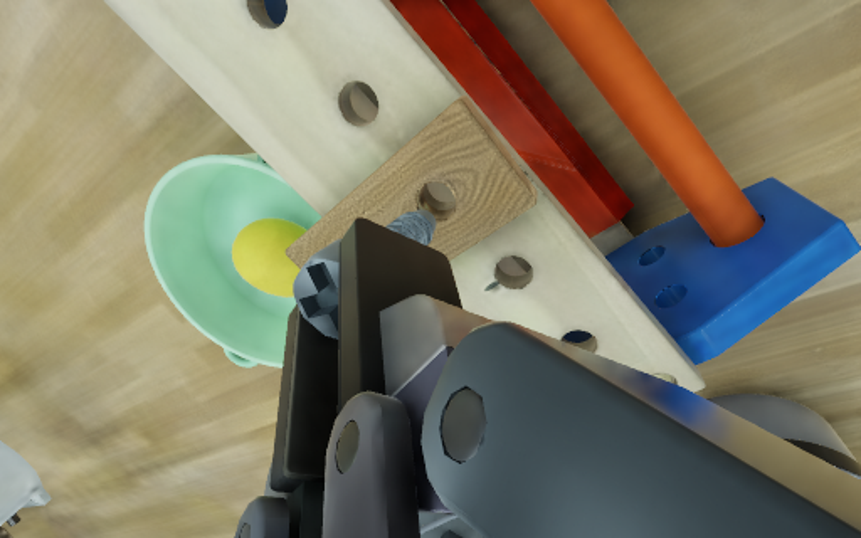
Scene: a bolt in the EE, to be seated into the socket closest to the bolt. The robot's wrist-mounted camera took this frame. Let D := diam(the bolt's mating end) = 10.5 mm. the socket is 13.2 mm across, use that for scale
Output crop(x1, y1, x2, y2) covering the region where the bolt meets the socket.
crop(320, 120, 490, 290)
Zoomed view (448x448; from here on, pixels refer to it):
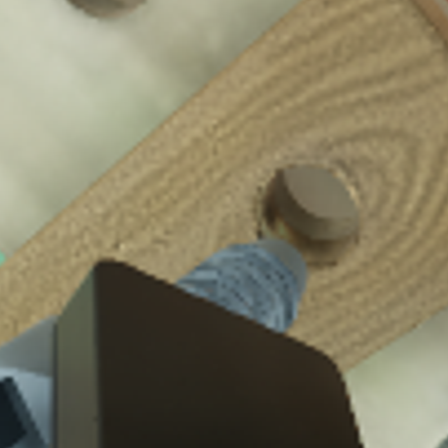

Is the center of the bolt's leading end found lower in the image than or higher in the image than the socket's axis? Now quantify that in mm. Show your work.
Leading end at [274, 272], socket at [306, 218]
Gap along the axis ≈ 17.4 mm
Pushed straight in, it lands at [307, 218]
Its miss has a component of 0.5 px toward the bottom of the picture
Scale that way ≈ 7.57 px/mm
Offset = 0.5 / 7.57 = 0.1 mm
=> lower, 0.1 mm

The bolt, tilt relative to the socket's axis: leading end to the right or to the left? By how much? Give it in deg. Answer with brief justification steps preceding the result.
Leading end at [274, 272]
10 mm back along its center line: [242, 299]
If it were straight, that would be at [251, 308]
The difference has a component of 8.8 px to the left
At about 9.29 px/mm, that's 8.8 / 9.29 = 0.9 mm
Its tail end leans asin(0.9 / 10) = 5° that way, so its leading end points to the right
=> right, 5°
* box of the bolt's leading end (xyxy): [239, 235, 310, 307]
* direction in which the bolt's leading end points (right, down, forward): [0.32, -0.38, 0.87]
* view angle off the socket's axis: 24°
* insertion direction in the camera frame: [0.23, -0.48, 0.85]
